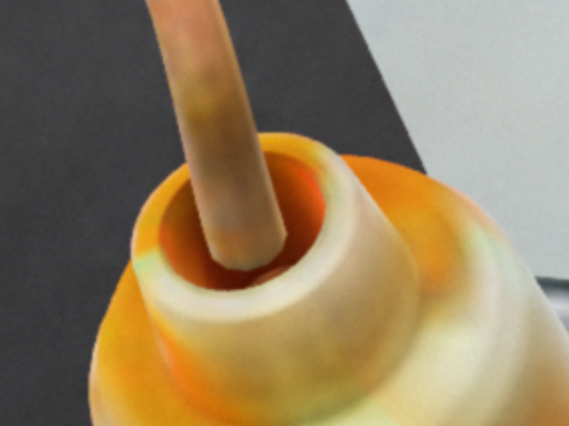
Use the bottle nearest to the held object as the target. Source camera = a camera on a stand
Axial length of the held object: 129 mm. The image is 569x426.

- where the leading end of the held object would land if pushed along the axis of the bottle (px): [250, 244]

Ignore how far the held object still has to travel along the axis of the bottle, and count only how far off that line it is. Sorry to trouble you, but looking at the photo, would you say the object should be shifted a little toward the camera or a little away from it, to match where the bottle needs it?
away

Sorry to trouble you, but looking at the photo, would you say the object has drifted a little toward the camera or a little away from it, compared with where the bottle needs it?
toward

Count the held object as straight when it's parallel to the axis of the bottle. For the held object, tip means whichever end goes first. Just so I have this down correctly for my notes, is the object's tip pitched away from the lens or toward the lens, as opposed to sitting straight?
Away

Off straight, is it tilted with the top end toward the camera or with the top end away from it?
Top toward
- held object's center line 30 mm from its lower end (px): [161, 46]
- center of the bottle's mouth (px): [243, 222]
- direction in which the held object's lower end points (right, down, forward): [0.28, 0.59, 0.76]
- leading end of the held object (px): [249, 243]
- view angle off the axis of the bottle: 40°

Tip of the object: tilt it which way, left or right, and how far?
2° to the right

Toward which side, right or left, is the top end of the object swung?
right
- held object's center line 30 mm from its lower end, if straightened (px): [141, 34]
